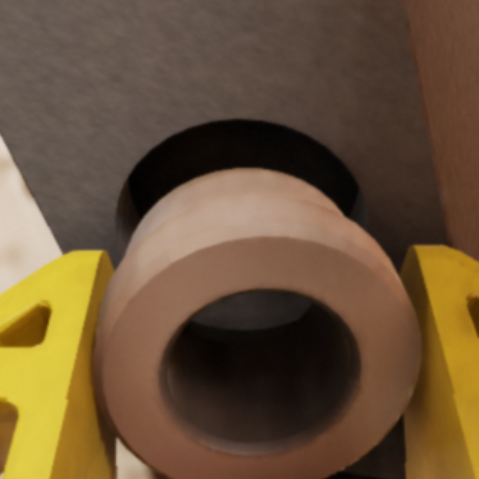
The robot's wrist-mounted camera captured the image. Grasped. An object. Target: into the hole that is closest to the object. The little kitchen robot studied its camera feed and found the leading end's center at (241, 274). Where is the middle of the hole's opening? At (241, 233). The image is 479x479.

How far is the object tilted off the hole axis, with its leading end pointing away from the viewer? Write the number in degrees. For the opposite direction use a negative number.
8
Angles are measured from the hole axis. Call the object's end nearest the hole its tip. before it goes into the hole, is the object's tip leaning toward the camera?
no
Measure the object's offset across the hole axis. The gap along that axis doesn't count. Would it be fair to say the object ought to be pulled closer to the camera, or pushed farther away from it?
pulled
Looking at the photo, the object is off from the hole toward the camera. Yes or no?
No
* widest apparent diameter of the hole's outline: 252 px
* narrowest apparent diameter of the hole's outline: 210 px
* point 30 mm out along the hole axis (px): (234, 397)
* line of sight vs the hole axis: 34°
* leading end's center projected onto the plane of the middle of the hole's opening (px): (243, 245)
